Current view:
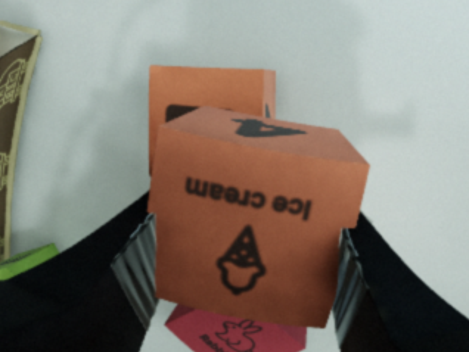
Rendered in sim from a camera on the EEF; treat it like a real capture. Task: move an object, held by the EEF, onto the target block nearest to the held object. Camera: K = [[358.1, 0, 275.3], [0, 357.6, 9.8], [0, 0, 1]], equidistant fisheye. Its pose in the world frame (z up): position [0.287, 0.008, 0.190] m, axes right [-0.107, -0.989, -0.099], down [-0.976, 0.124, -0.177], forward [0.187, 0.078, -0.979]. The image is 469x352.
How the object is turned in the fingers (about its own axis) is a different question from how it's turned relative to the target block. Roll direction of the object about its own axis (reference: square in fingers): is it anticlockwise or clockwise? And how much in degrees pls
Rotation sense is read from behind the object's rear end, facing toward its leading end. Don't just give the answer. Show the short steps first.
Across its leading end, its midline runs from (193, 168) to (325, 192)
Square in the fingers, that would run from (193, 176) to (327, 184)
So it's rolled about 8° clockwise
Answer: Clockwise, 8°

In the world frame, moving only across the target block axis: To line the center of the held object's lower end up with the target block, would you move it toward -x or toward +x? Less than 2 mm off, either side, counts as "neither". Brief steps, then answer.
Move to the right ≈ -25.1 mm, along [-0.11, -0.99, 0.00]
Move toward the bottom of the picture ≈ -18.2 mm, along [-0.99, 0.11, 0.00]
x: -25.1 × -0.11 + -18.2 × -0.99 = 20.8 mm
Answer: +x

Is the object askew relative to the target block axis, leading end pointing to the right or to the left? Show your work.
Leading end at (259, 182)
30 mm back along its center line: (252, 213)
If it were straight, that would be at (244, 211)
The difference has a component of 7.8 px to the right
At about 3.48 px/mm, that's 7.8 / 3.48 = 2.2 mm
Its rear end leans asin(2.2 / 30) = 4° that way, so its leading end points to the left
Answer: Left

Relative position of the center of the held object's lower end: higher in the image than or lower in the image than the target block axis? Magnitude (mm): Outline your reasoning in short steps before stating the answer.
Leading end at (259, 182), target block at (202, 126)
Gap along the axis ≈ 12.6 mm
Pushed straight on, it lands at (264, 173)
Its miss has a component of 43.3 px toward the bottom of the picture
Scale that way ≈ 2.38 px/mm
Offset = 43.3 / 2.38 = 18.2 mm
Answer: Lower, 18.2 mm

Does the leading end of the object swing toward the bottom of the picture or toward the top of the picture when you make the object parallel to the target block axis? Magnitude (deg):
Down, 1°

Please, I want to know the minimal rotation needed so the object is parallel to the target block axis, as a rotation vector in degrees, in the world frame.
[-4, 1, 0]

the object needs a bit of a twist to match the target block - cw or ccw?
ccw

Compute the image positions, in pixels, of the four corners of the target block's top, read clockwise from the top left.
(148, 64), (263, 67), (262, 189), (148, 177)

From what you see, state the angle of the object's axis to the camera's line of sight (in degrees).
19°

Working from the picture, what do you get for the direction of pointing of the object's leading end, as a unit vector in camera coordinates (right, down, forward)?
[0.02, 0.16, 0.99]
